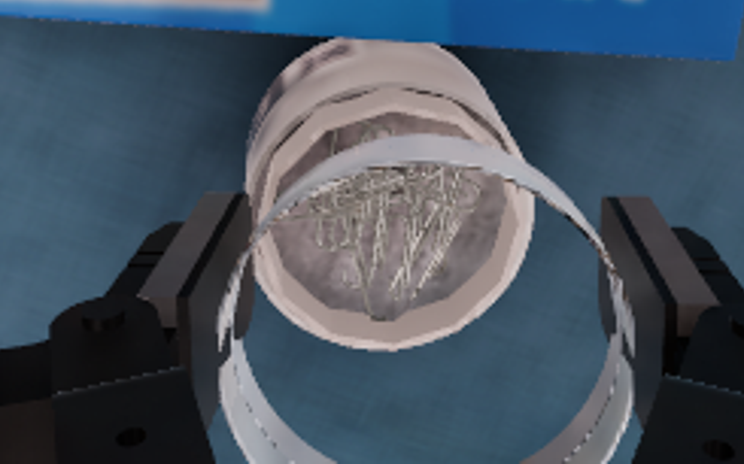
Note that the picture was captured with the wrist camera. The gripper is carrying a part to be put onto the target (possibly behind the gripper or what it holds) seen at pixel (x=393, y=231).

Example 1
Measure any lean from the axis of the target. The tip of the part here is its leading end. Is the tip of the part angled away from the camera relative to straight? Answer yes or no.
yes
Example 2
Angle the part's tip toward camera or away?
toward
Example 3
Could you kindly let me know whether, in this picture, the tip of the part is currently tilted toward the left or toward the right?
The tip is tilted toward the right.
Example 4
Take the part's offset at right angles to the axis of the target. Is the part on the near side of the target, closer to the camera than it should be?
Yes
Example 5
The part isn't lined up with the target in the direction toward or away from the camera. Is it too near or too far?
Too near
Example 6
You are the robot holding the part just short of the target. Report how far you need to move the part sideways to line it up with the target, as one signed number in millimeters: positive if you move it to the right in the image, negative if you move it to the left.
-1.6 mm
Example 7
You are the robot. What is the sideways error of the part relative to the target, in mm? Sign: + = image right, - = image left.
+1.6 mm
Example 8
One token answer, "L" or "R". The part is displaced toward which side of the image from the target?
R
